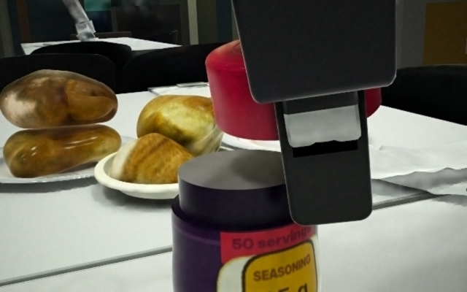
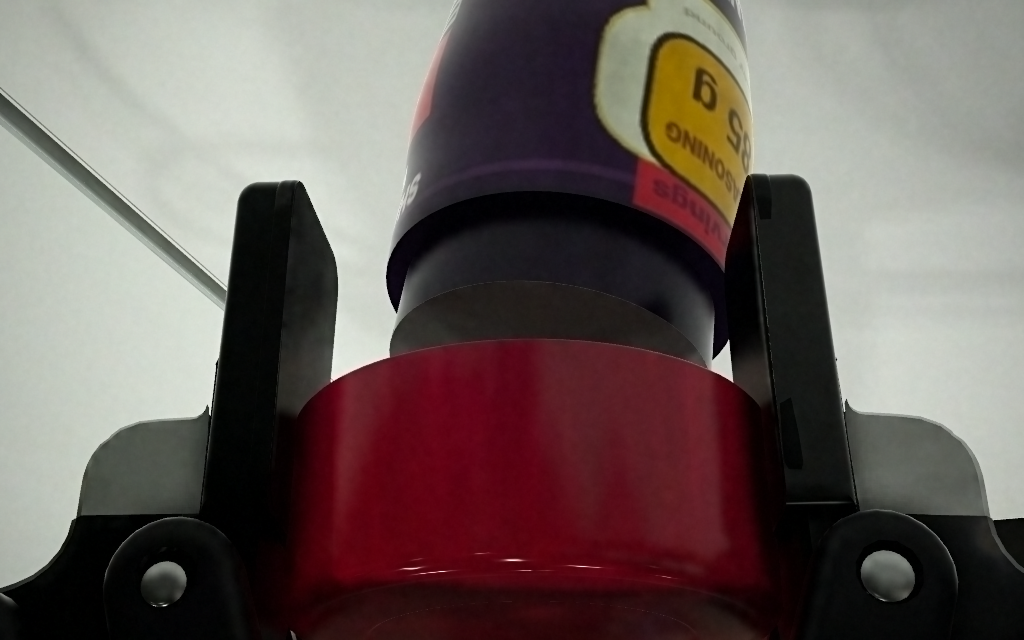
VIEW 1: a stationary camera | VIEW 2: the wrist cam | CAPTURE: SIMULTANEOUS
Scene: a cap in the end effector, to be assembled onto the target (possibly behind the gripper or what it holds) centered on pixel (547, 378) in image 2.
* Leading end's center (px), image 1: (296,108)
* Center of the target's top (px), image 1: (242,167)
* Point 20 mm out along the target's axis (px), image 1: (240,106)
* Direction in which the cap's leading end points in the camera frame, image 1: [0.17, 0.91, 0.37]
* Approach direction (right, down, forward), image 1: [0.04, 0.96, 0.26]
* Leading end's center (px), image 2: (530,442)
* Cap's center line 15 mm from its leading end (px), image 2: (531,579)
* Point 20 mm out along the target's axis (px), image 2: (527,518)
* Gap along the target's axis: 19.0 mm
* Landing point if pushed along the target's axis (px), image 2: (551,300)
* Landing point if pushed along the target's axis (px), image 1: (296,167)
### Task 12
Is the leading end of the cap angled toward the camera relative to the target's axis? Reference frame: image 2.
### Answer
Yes
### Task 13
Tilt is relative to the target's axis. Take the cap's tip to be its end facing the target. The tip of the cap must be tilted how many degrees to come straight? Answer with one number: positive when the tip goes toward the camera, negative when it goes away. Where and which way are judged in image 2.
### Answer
-6°
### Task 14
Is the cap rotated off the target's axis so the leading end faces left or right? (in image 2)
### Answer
Left
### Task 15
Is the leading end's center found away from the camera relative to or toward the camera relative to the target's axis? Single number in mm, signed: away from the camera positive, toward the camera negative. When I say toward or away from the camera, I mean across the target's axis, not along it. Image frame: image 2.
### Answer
-17.4
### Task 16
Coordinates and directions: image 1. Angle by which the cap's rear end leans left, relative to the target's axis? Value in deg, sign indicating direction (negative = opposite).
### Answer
7
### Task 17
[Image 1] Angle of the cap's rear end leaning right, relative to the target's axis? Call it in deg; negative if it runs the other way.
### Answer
-7
